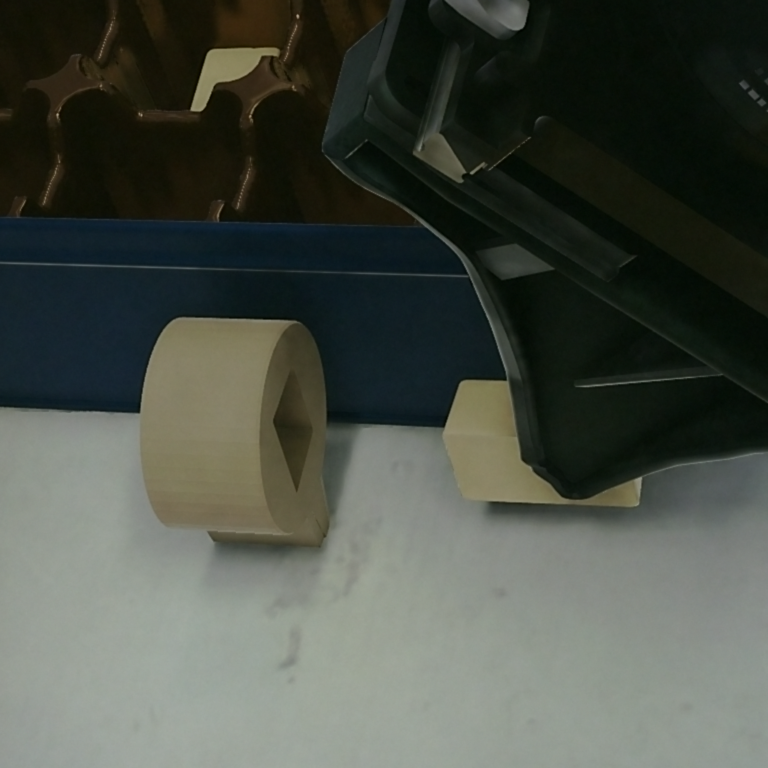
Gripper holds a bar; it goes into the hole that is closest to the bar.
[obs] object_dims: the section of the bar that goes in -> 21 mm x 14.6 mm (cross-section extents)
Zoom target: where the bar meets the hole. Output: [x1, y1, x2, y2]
[240, 250, 580, 590]
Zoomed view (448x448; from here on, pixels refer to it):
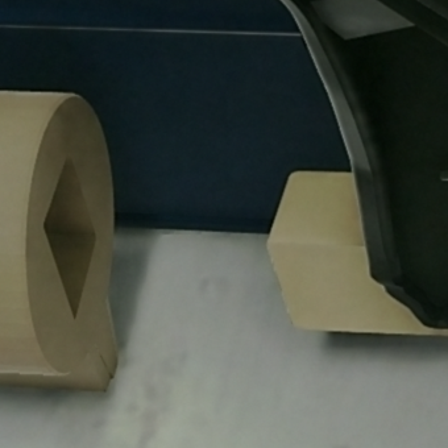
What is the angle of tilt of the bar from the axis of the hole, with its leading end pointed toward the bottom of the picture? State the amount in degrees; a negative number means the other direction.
1
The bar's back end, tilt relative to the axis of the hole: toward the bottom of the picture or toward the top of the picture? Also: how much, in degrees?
1° up
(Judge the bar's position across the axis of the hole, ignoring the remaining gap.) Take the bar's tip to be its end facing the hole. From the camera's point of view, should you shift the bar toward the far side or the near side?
The near side
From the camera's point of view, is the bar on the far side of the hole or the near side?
The far side
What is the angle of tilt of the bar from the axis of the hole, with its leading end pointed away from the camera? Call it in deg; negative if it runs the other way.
1
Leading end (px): [287, 248]
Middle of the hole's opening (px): [71, 234]
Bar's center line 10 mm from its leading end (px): [352, 250]
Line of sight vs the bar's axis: 75°
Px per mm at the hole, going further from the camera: 2.1
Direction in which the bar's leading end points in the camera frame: [-0.96, -0.02, 0.29]
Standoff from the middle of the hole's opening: 30.6 mm
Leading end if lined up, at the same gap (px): [270, 243]
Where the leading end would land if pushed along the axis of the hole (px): [91, 240]
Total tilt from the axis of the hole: 1°
